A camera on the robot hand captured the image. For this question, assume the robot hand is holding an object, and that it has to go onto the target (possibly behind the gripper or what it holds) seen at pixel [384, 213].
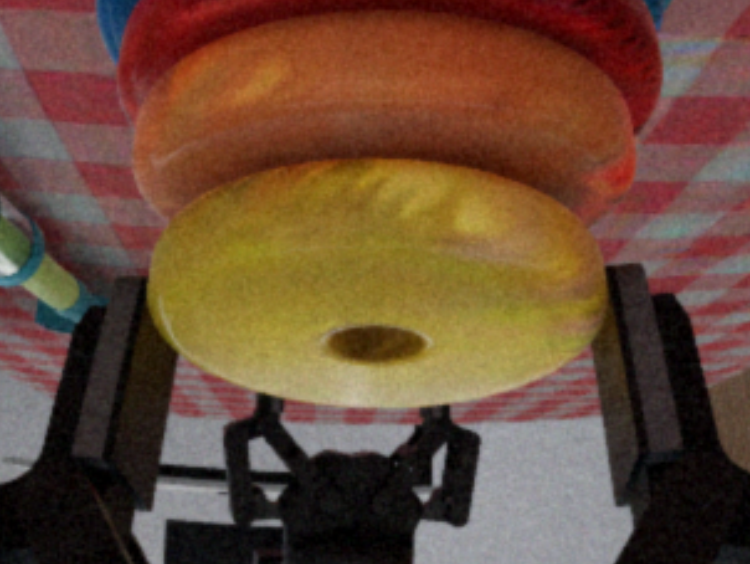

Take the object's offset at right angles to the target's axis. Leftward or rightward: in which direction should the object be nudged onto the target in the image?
Rightward

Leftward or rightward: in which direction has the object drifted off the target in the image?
Leftward

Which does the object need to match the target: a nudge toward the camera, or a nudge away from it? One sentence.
It needs a nudge toward the camera.

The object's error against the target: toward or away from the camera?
Away

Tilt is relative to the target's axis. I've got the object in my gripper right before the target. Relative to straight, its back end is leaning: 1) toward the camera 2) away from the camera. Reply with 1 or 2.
1
